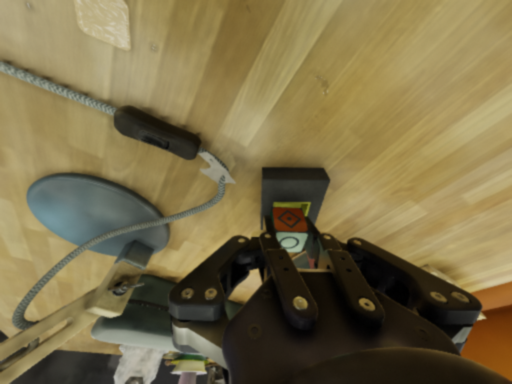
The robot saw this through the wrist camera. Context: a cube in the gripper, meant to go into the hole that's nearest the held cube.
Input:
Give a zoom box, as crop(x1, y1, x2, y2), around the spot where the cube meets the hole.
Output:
crop(240, 170, 340, 270)
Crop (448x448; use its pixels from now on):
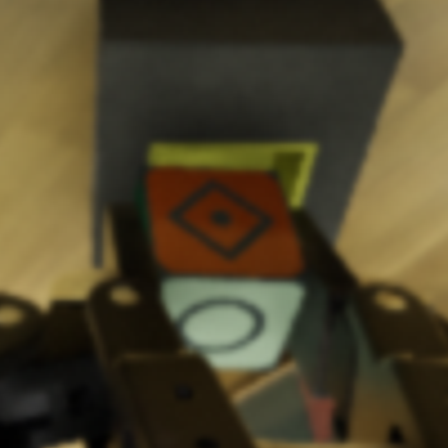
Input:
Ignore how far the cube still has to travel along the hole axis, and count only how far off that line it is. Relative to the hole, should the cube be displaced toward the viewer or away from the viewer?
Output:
Away from the viewer
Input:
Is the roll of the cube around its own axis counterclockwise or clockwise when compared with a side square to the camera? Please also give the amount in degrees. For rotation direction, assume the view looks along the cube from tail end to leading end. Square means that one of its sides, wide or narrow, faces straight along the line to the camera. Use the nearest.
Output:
clockwise, 17.7°
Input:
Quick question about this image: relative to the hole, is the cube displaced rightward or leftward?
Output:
It's displaced leftward.
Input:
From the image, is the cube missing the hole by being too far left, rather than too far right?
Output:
Yes
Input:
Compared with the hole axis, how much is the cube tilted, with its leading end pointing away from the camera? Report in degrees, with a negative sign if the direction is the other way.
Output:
+0.9
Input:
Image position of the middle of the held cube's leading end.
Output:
(196, 214)
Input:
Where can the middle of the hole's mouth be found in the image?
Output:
(223, 200)
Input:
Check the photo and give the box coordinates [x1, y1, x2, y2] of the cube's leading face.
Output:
[123, 163, 277, 259]
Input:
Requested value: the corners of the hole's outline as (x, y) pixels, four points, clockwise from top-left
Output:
(160, 150), (305, 151), (279, 245), (149, 244)
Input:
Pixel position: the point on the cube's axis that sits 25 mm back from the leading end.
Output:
(215, 308)
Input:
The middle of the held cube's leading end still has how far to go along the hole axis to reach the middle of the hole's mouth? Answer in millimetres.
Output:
8.0 mm
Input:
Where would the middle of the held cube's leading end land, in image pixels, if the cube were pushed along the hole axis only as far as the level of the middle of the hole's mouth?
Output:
(192, 188)
